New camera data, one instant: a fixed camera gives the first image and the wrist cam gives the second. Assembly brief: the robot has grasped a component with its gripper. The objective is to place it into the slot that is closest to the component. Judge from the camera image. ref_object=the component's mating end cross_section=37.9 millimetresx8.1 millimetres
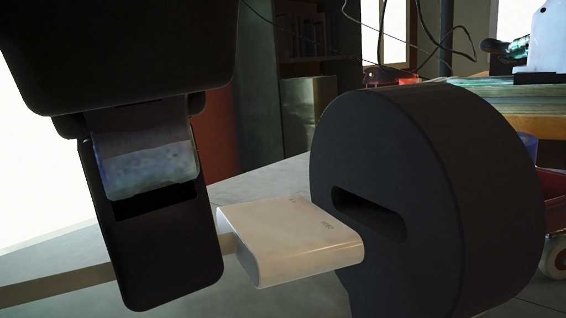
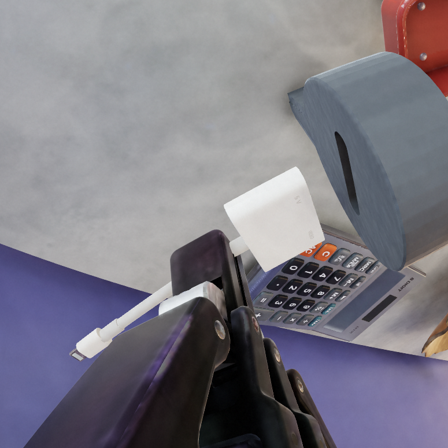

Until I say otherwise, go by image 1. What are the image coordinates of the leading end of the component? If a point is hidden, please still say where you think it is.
(324, 223)

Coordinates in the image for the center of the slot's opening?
(363, 211)

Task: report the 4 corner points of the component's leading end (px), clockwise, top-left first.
(295, 191), (365, 236), (363, 268), (295, 214)

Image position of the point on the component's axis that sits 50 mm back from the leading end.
(131, 263)

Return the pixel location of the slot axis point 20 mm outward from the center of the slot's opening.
(304, 226)

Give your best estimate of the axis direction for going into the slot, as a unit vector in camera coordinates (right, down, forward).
[0.92, -0.16, 0.37]

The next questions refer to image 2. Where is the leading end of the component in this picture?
(311, 206)

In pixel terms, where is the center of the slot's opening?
(348, 177)

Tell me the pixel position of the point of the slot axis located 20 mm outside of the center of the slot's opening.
(296, 201)

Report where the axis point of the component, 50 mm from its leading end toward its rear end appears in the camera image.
(187, 274)

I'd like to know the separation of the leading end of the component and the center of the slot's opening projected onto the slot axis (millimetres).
15.9 mm

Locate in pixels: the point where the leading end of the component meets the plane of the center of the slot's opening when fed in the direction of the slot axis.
(351, 187)

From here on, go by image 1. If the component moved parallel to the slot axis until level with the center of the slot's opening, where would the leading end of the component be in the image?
(371, 211)

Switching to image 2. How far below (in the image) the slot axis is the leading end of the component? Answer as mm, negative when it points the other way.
3.9

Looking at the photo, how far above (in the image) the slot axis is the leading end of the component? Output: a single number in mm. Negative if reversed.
-3.9

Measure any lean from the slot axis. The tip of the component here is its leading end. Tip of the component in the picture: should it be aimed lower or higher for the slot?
lower

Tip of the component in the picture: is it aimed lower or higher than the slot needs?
higher

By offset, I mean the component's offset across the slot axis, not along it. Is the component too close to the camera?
No.

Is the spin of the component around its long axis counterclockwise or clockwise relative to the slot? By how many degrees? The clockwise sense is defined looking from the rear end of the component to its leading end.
Clockwise, 3 deg

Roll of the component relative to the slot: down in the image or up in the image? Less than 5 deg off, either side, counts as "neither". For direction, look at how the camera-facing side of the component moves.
neither

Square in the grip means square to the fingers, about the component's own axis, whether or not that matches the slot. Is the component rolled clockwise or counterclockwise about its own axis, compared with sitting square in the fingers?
Clockwise

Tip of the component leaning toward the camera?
No

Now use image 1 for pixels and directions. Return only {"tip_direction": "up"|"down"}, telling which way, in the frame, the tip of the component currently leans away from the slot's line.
{"tip_direction": "down"}
